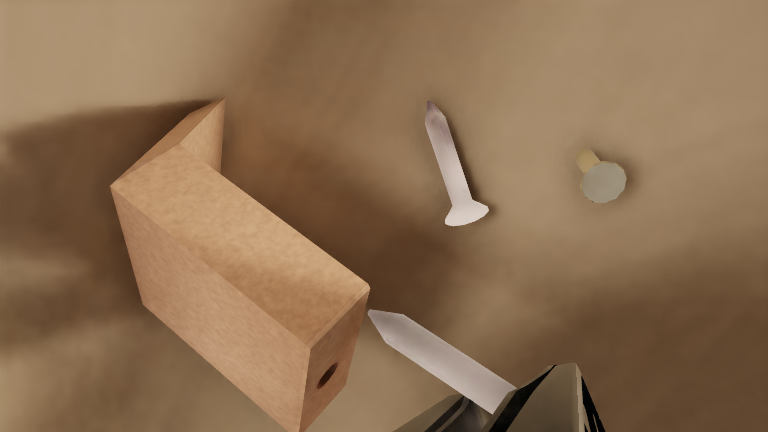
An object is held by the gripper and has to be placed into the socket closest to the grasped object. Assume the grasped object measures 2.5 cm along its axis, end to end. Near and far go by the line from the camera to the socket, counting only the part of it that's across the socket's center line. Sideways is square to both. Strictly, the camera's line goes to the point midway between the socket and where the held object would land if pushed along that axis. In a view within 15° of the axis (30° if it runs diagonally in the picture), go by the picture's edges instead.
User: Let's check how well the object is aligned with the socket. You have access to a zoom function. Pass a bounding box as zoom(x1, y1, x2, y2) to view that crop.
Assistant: zoom(270, 72, 630, 432)
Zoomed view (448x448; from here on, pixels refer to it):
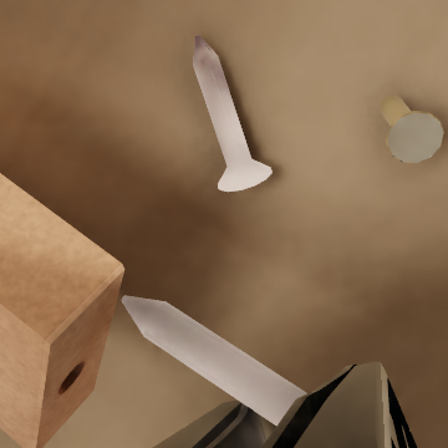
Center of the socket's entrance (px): (71, 378)
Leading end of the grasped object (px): (123, 298)
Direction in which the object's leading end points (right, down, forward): [-0.81, -0.48, 0.34]
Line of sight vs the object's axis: 74 degrees
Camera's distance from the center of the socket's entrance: 9.5 cm
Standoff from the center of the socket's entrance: 2.3 mm
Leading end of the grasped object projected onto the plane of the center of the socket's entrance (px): (106, 285)
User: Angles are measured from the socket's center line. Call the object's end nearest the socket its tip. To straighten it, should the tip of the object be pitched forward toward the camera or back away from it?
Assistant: The tip should be pitched forward toward the camera.
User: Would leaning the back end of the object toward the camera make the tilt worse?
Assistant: Yes
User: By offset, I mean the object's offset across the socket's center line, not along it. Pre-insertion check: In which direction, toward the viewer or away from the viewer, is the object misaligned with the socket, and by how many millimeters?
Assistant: Toward the viewer, 14.1 mm
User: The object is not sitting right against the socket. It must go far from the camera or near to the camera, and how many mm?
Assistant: Far from the camera, by 14.1 mm.
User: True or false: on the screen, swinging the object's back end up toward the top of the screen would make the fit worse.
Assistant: True
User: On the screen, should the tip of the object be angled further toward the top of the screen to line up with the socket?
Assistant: Yes
